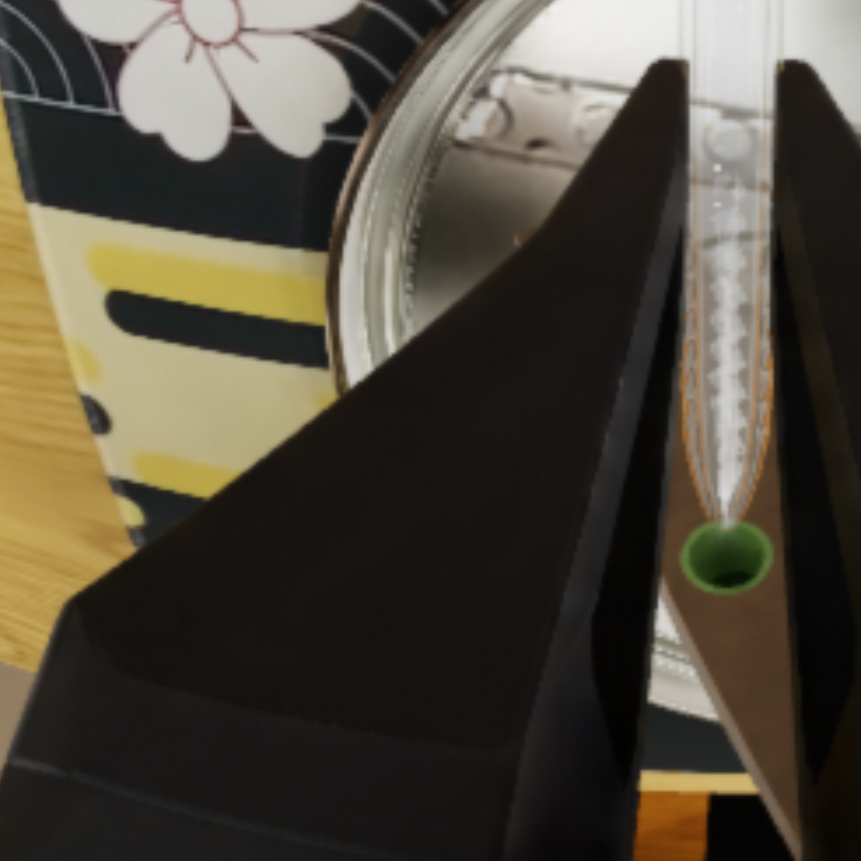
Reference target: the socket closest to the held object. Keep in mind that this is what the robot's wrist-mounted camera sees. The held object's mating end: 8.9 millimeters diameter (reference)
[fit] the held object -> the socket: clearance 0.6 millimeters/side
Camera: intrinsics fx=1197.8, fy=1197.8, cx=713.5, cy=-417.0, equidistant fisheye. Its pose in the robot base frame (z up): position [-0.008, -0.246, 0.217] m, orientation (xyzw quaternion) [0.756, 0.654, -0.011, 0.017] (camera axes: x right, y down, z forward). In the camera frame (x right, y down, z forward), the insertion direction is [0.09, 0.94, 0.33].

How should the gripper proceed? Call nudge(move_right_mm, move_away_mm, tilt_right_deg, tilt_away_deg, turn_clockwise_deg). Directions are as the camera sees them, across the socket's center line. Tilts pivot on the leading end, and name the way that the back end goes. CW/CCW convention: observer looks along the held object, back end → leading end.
nudge(-0.7, 4.9, -6, -8, 0)
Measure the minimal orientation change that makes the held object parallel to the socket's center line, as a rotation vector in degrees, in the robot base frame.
[2, 9, 5]
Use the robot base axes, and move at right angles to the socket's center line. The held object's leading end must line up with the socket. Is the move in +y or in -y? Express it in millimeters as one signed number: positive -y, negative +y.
1
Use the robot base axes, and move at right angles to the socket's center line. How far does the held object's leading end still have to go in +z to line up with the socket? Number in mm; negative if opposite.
-5
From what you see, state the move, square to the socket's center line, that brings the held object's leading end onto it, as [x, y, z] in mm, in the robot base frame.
[-1.6, -1.4, -4.5]
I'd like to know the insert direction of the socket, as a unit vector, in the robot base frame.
[0.95, -0.06, -0.32]
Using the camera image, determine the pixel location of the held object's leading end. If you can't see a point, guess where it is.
[724, 521]
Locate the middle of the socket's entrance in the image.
[726, 556]
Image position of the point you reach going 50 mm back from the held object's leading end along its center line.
[729, 228]
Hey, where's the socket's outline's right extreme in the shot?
[764, 549]
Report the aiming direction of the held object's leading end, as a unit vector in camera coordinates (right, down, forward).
[0.00, 0.98, 0.18]
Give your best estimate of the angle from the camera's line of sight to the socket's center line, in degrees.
25°
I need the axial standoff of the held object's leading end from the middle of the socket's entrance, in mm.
21 mm
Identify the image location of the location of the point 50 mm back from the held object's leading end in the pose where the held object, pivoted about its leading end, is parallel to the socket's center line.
[679, 286]
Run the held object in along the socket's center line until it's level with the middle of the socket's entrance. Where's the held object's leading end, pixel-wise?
[738, 585]
